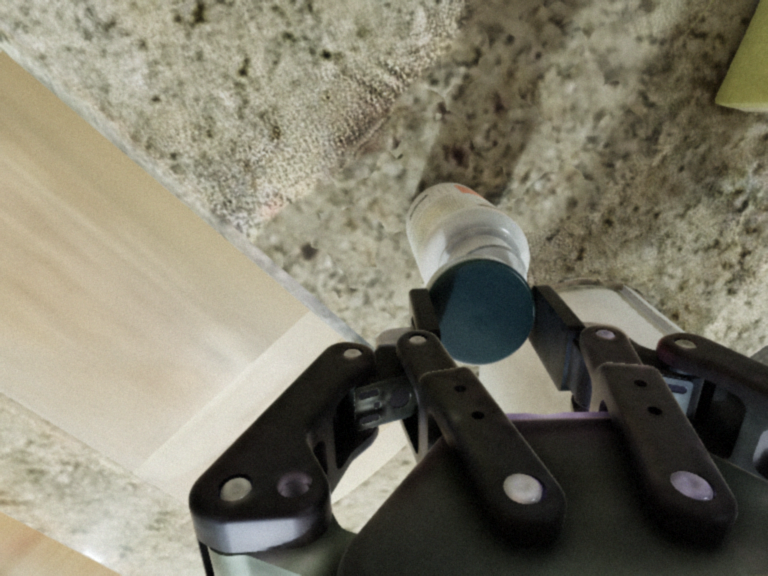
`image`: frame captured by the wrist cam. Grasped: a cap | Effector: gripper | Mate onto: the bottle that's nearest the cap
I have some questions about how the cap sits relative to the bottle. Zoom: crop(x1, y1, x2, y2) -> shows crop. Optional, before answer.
crop(390, 190, 580, 380)
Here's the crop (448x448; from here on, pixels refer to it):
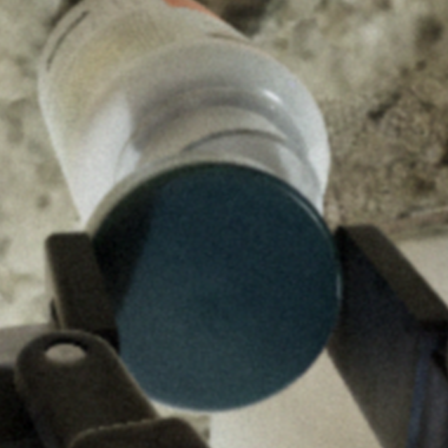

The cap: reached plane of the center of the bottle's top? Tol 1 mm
no

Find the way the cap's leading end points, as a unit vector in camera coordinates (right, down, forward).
[0.03, -0.22, 0.97]

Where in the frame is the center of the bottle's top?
(233, 215)

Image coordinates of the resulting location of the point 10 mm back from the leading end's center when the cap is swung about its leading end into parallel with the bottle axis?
(212, 297)

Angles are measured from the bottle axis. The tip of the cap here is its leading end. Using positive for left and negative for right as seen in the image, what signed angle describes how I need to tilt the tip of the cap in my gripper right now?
4.5°

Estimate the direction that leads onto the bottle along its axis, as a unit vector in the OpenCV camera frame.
[-0.05, -0.37, 0.93]

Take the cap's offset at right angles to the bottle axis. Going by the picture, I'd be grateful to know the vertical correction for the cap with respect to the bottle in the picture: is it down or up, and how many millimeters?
Up, 4.2 mm

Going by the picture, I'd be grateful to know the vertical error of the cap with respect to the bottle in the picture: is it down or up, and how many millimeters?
Down, 4.2 mm

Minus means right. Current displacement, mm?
9.5 mm

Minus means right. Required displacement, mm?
-9.5 mm

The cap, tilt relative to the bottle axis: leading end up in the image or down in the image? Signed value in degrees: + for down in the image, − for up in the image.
8.8

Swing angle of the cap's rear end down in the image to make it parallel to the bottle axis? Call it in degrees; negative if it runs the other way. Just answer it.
8.8

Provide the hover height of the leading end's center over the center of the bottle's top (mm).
14.5 mm

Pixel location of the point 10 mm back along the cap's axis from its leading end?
(208, 288)

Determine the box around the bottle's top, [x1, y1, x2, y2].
[144, 128, 323, 296]
